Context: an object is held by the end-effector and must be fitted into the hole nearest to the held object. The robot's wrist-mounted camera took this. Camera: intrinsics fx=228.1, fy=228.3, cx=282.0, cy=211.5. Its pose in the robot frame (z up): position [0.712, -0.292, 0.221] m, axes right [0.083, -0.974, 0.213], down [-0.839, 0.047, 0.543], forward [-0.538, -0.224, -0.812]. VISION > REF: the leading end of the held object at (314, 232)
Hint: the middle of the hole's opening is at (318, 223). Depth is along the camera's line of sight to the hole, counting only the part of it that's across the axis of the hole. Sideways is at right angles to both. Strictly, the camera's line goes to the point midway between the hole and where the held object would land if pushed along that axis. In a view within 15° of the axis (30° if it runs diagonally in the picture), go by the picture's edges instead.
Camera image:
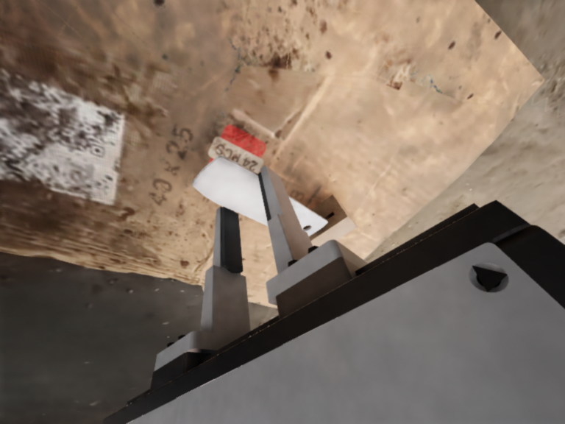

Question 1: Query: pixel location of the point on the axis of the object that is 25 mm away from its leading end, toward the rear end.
(300, 224)

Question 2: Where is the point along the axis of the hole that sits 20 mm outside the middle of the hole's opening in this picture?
(310, 218)

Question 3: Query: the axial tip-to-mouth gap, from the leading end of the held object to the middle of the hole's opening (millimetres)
3.2

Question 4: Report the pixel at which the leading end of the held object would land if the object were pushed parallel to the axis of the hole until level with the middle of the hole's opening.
(315, 232)

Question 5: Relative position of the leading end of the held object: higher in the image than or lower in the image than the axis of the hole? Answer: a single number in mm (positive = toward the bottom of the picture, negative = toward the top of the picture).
8.6

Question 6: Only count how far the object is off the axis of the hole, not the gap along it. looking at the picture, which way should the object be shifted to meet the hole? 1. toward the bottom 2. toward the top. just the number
2

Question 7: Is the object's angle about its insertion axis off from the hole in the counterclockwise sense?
No.

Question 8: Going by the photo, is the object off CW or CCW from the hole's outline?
It's off 3° CW.

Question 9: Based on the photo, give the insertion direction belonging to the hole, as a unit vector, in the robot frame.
[-0.63, -0.65, -0.42]

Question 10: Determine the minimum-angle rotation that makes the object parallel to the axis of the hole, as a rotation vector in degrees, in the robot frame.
[6, -4, -2]

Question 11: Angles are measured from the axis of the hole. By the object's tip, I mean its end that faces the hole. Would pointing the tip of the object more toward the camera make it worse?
Yes

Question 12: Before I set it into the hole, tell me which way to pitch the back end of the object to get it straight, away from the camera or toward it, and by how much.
Toward the camera by 7°
